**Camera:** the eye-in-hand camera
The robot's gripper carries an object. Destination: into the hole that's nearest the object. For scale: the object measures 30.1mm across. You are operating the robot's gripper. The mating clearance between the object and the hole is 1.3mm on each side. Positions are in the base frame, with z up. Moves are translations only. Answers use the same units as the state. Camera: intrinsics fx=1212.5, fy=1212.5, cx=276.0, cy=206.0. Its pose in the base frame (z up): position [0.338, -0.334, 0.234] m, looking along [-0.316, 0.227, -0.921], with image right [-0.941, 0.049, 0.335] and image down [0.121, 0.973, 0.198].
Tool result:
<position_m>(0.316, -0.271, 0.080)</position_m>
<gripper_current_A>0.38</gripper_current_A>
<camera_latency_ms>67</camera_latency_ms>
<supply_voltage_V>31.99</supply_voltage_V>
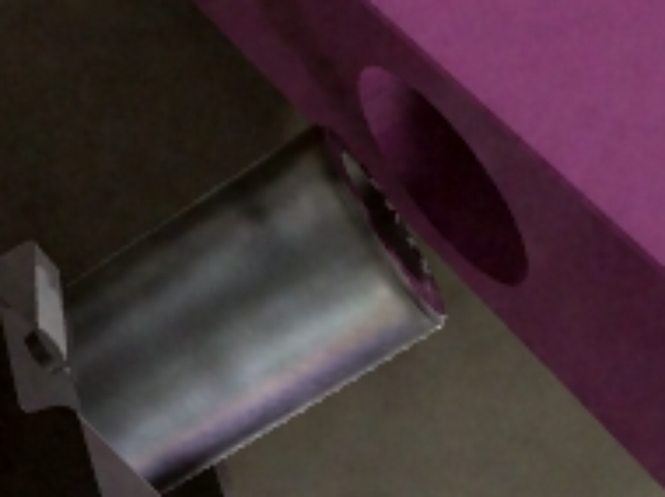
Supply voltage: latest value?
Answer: 31.99 V

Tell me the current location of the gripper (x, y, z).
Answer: (0.316, -0.271, 0.080)

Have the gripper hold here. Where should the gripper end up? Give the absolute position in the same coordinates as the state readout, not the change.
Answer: (0.316, -0.271, 0.080)
